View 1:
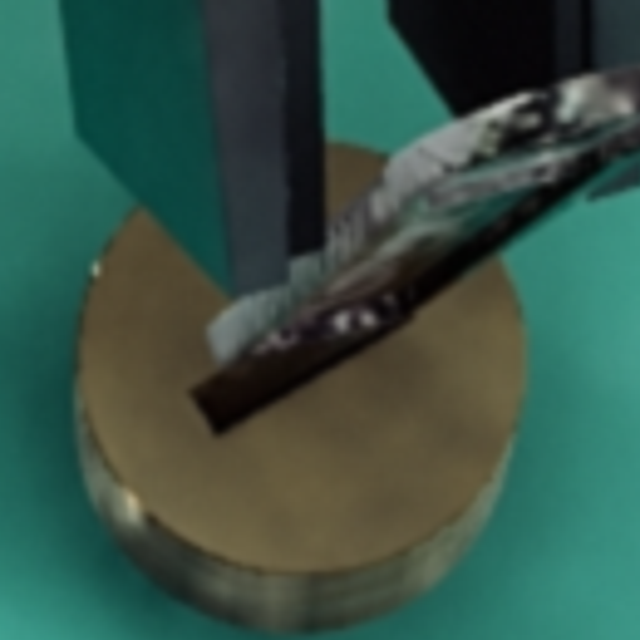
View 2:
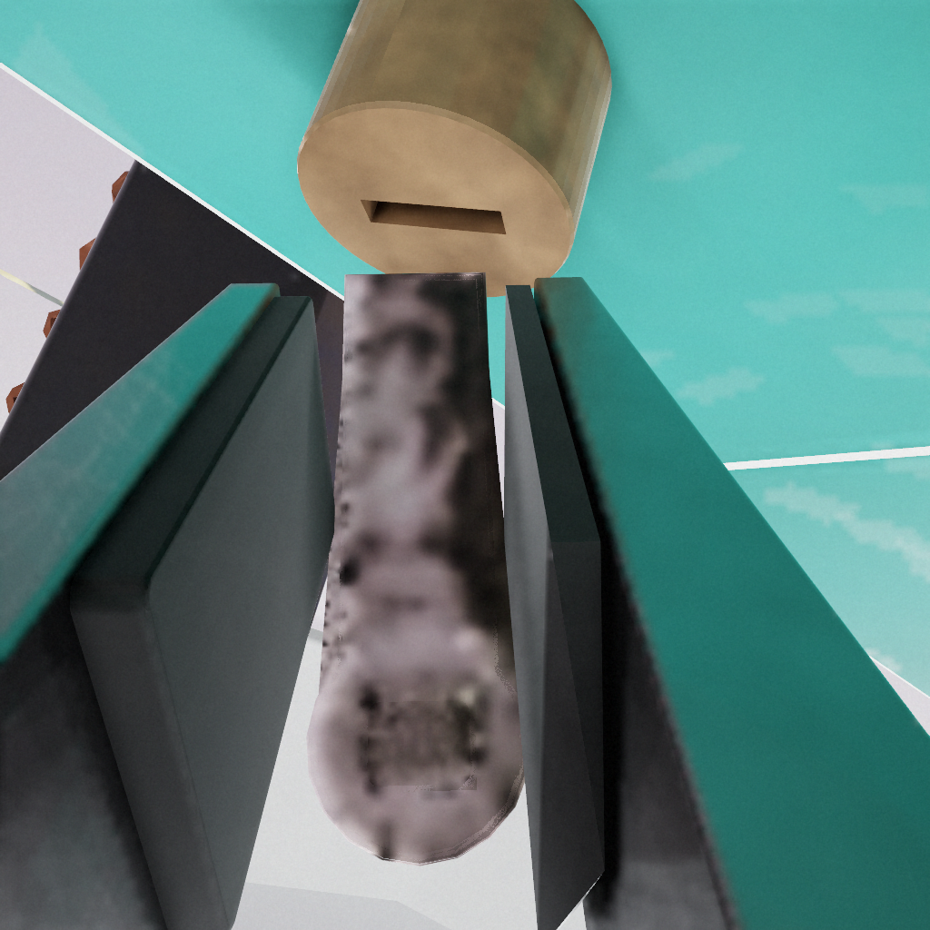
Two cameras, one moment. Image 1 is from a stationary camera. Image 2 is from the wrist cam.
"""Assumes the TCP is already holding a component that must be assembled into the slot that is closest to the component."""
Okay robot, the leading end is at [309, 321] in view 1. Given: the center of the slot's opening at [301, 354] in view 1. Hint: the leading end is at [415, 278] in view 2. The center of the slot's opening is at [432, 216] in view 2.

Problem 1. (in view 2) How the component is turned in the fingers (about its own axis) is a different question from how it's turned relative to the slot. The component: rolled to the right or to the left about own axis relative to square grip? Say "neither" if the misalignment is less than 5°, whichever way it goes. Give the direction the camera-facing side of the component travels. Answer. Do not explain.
neither
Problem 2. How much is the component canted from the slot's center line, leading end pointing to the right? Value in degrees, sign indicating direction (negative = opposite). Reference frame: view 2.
-16.6
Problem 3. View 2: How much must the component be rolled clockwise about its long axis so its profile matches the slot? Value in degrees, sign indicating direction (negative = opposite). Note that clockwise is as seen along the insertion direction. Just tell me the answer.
-12.8
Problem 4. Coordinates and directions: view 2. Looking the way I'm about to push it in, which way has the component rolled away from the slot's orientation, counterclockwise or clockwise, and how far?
Clockwise, 12.8°.
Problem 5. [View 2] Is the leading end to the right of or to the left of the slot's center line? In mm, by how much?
0.3 mm right
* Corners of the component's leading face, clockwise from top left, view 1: [204, 326], [400, 274], [413, 316], [218, 368]
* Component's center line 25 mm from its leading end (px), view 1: [431, 227]
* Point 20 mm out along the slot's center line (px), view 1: [310, 285]
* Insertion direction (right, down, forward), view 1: [-0.03, 0.16, 0.99]
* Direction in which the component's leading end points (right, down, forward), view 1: [-0.32, 0.18, 0.93]
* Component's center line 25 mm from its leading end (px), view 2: [417, 512]
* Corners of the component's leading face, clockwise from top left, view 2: [344, 272], [486, 270], [485, 284], [347, 286]
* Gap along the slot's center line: 8.1 mm
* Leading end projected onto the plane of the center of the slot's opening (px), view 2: [436, 216]
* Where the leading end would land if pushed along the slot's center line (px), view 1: [306, 349]
